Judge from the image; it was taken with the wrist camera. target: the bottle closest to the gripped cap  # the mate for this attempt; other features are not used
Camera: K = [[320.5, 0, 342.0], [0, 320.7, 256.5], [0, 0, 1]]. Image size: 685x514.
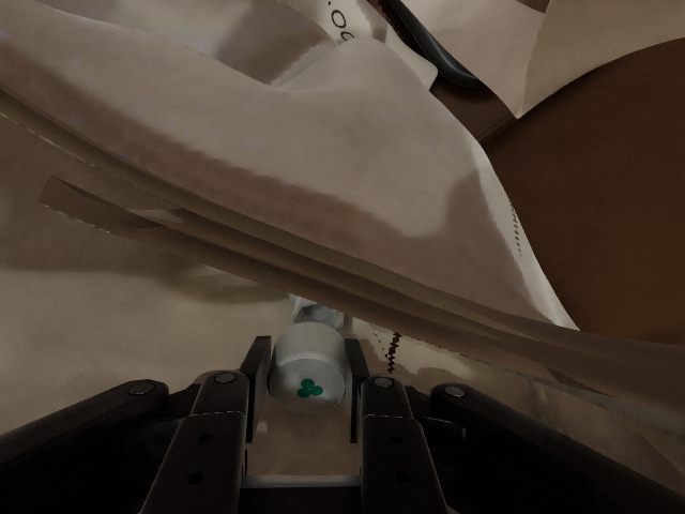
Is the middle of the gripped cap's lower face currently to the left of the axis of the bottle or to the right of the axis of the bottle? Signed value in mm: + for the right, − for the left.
-1
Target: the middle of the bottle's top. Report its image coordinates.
[316, 322]
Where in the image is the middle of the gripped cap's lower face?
[310, 351]
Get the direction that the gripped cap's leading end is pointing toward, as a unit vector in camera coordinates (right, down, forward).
[-0.03, -0.42, 0.90]
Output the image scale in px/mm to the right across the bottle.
2.1
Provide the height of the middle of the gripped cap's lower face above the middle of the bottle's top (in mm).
19
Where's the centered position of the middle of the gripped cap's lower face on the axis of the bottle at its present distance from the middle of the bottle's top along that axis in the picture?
[311, 351]
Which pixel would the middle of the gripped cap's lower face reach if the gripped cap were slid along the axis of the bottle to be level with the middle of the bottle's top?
[315, 322]
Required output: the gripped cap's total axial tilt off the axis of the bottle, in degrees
4
